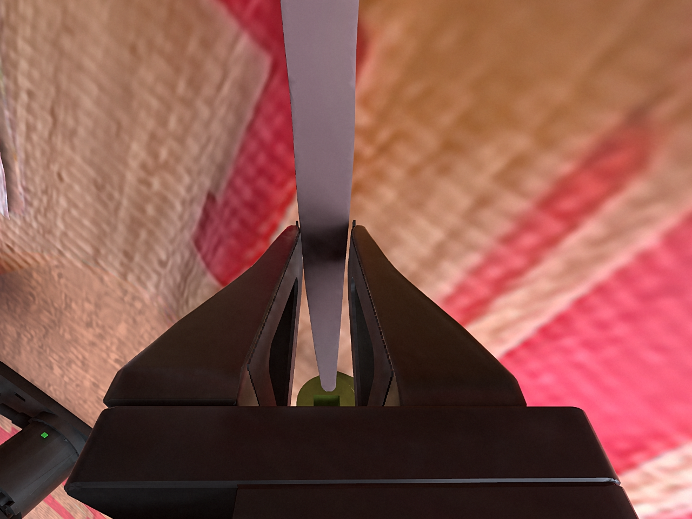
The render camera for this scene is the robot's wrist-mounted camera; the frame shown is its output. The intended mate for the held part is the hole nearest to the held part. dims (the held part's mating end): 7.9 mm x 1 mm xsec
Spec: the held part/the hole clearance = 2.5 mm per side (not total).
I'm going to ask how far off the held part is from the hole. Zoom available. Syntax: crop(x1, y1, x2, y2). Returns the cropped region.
crop(290, 330, 390, 430)
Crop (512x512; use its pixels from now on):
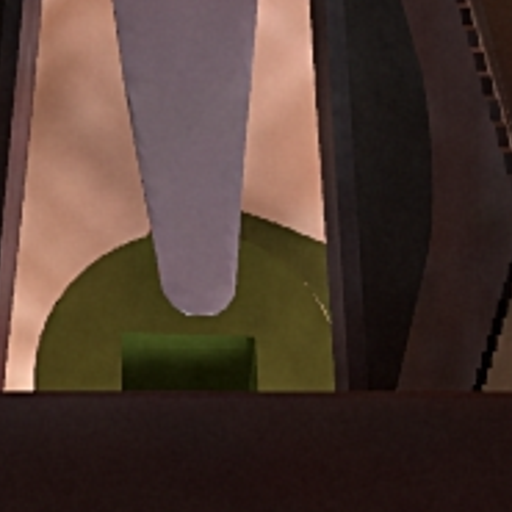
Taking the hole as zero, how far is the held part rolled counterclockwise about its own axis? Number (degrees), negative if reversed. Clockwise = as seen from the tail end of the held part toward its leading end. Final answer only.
1.0
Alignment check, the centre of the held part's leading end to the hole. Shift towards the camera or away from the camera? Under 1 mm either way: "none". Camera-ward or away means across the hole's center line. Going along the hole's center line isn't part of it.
towards
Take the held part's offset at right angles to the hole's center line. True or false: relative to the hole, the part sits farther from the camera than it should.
True
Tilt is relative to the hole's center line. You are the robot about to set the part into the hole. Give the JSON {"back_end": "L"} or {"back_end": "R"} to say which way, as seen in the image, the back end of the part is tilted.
{"back_end": "L"}
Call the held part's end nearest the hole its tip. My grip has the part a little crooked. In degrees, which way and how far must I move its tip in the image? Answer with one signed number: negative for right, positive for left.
3.7°
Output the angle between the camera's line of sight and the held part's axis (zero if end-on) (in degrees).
37.2
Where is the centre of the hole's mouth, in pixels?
x=189, y=365
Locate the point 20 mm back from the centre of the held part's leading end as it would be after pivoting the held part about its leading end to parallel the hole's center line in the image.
x=209, y=189
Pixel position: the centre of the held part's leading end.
x=198, y=313
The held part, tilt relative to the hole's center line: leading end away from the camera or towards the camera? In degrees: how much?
7.6 degrees towards
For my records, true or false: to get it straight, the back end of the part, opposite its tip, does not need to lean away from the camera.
True
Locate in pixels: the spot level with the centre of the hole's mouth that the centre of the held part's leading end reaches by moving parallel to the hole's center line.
x=195, y=346
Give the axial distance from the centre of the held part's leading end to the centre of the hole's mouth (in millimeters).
5.9
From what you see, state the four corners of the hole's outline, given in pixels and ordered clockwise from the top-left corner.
x=121, y=332, x=258, y=336, x=258, y=398, x=117, y=395
